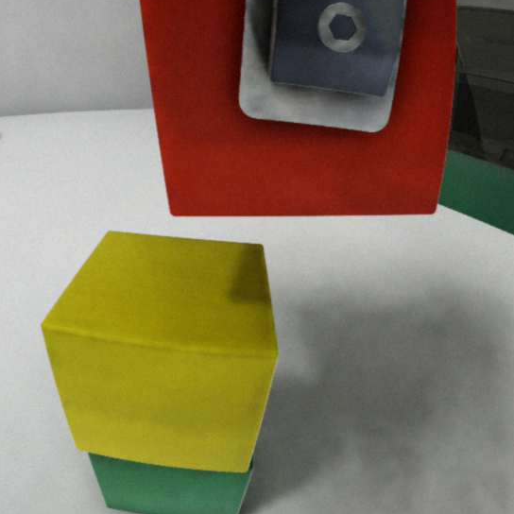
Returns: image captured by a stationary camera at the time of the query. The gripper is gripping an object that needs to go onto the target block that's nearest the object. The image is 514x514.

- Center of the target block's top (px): x=171, y=278
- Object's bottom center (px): x=299, y=164
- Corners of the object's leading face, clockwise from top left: x=211, y=135, x=375, y=132, x=436, y=216, x=169, y=218
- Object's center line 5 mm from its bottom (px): x=299, y=144
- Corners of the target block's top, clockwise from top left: x=107, y=228, x=264, y=242, x=280, y=354, x=37, y=324
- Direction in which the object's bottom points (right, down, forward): [0.09, 0.89, 0.45]
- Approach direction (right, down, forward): [-0.06, 0.94, 0.33]
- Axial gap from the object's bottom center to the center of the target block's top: 30.0 mm
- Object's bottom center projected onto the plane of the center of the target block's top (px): x=281, y=276
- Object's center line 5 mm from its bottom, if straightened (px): x=301, y=143
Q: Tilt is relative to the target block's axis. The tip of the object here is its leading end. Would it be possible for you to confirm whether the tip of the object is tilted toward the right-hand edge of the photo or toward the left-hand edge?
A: It is tilted toward the right-hand edge.
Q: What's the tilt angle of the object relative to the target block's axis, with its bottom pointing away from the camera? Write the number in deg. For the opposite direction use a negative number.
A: 8.3
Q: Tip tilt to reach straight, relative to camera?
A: 8.3° toward the camera.
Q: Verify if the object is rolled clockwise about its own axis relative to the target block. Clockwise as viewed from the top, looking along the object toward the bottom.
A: Yes
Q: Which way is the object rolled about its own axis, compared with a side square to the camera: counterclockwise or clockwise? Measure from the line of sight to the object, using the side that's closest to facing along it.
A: Counterclockwise
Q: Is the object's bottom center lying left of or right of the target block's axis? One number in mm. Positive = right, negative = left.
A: 27.9
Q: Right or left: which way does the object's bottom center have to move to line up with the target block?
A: Left
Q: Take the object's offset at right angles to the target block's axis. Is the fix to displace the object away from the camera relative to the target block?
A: No
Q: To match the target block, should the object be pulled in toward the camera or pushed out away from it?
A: Pulled in
